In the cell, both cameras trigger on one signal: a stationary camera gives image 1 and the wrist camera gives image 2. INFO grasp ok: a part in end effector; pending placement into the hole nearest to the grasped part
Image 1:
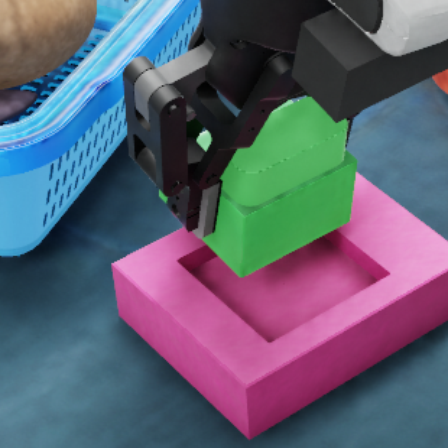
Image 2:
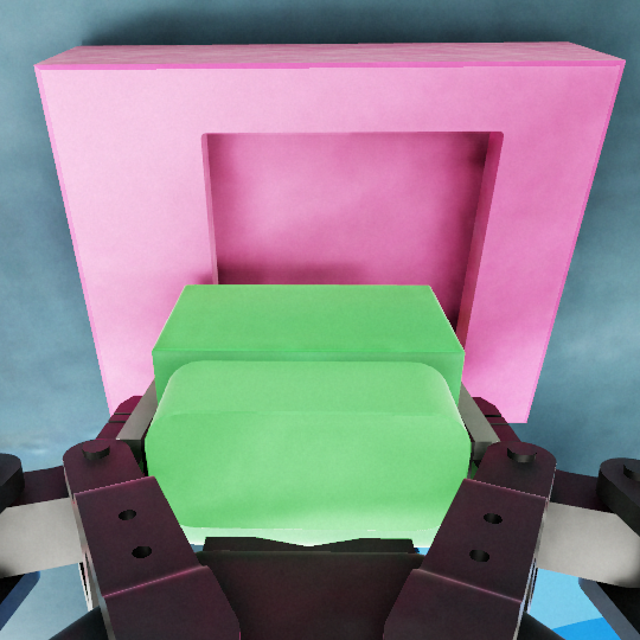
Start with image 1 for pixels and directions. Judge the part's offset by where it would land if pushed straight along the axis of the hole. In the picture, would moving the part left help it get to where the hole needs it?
No
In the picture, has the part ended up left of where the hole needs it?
Yes
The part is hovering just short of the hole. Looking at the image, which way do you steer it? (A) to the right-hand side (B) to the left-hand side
A
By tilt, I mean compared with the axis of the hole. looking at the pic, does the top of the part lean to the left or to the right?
right
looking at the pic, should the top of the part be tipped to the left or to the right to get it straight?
left
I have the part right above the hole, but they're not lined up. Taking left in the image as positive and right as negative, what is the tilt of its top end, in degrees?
-5°
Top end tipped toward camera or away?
toward
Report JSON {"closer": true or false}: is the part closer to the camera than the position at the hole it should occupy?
{"closer": false}
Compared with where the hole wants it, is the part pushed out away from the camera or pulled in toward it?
Pushed out
